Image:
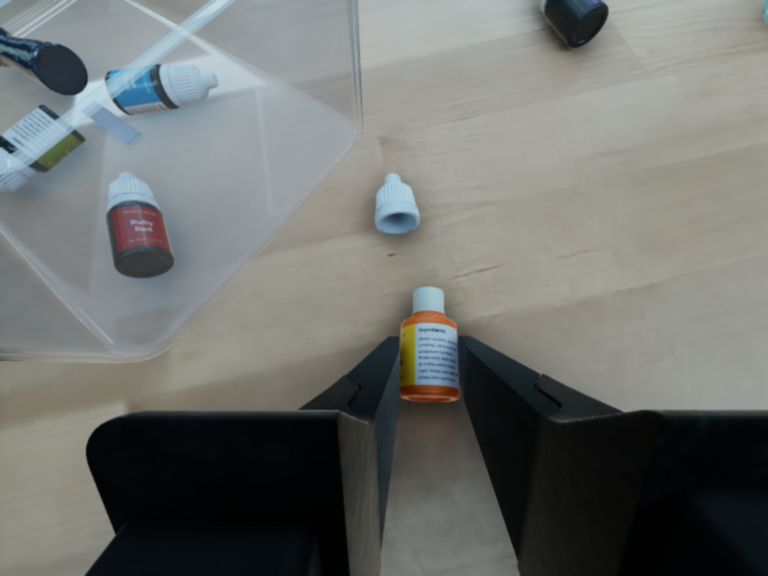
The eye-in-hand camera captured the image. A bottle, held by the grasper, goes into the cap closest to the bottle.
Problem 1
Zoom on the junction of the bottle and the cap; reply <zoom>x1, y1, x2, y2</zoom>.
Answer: <zoom>250, 170, 490, 410</zoom>
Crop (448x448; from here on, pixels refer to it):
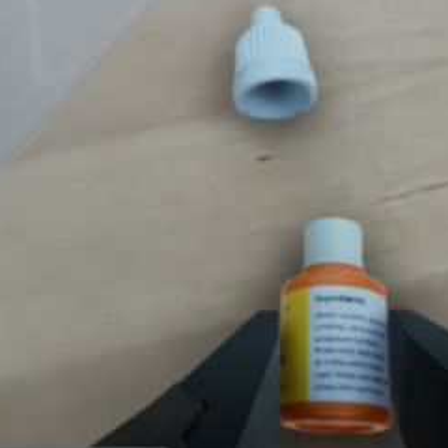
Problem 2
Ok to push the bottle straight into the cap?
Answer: No. Swing the bottle's tail end 7° right and 6° farther from the camera, pivoting on its leading end. Shift the bottle 7.7 mm left and 2.1 mm closer to the camera. Then push it straight in.
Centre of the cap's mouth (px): (275, 100)
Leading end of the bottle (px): (332, 230)
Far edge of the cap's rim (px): (279, 117)
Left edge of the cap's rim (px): (241, 105)
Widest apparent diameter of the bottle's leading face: 57 px
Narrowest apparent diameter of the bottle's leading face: 23 px
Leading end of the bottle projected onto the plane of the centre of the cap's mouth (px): (313, 99)
